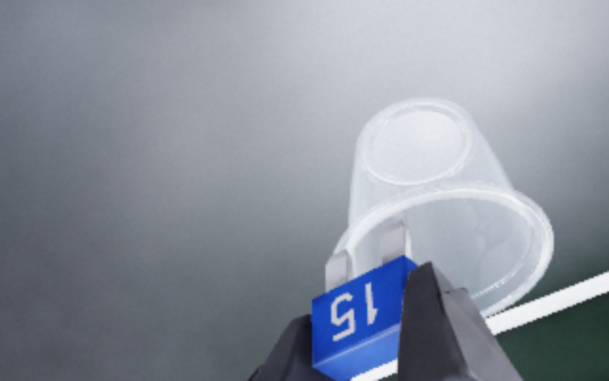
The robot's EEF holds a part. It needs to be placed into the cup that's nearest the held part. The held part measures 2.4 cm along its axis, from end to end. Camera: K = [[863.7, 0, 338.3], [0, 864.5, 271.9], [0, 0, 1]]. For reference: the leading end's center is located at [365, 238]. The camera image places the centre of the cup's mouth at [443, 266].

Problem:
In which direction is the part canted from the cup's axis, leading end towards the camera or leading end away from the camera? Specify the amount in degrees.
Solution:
Towards, 2°
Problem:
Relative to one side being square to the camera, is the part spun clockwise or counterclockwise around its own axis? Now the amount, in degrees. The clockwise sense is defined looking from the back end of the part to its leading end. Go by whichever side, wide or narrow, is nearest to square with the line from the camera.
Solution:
Counterclockwise, 35°
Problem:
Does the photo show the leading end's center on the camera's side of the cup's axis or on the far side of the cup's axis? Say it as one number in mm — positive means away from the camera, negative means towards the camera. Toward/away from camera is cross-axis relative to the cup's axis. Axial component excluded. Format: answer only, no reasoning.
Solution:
-20.0
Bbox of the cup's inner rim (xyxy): [348, 199, 538, 322]
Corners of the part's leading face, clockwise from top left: [326, 255], [401, 216], [405, 220], [331, 258]
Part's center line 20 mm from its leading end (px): [372, 336]
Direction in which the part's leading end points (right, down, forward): [-0.03, -0.80, 0.60]
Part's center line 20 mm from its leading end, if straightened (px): [379, 332]
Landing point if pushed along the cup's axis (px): [361, 210]
